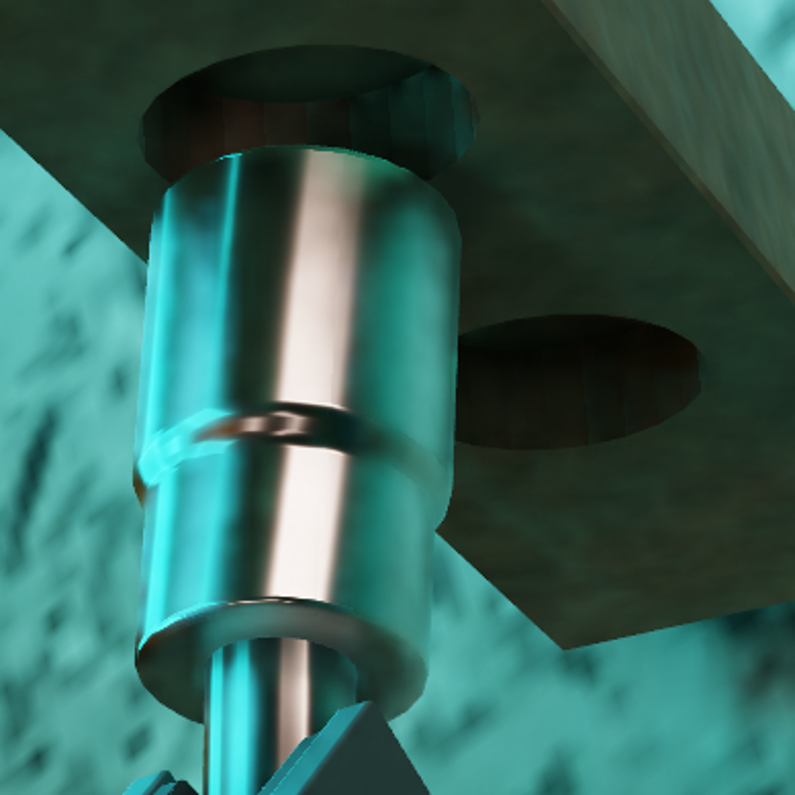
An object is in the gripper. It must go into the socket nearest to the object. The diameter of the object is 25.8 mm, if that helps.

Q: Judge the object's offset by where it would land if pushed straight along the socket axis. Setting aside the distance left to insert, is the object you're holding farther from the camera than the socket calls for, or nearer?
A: Farther

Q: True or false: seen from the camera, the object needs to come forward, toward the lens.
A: True

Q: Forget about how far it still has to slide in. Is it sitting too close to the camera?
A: No

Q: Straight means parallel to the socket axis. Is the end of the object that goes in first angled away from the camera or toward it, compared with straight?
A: away

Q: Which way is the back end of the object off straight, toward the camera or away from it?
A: Toward the camera, by 5°.

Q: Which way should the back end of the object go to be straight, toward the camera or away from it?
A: Away from the camera, by 5°.

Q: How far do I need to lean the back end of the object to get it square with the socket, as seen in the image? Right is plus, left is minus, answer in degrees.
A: 6°

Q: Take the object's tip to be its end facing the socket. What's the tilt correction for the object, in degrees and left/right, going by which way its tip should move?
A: 6° left

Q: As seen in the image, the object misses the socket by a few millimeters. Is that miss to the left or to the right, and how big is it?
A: To the left, 0.7 mm

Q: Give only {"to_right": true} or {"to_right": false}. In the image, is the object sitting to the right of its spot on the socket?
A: {"to_right": false}

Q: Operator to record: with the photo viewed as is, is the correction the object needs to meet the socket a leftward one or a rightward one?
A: Rightward
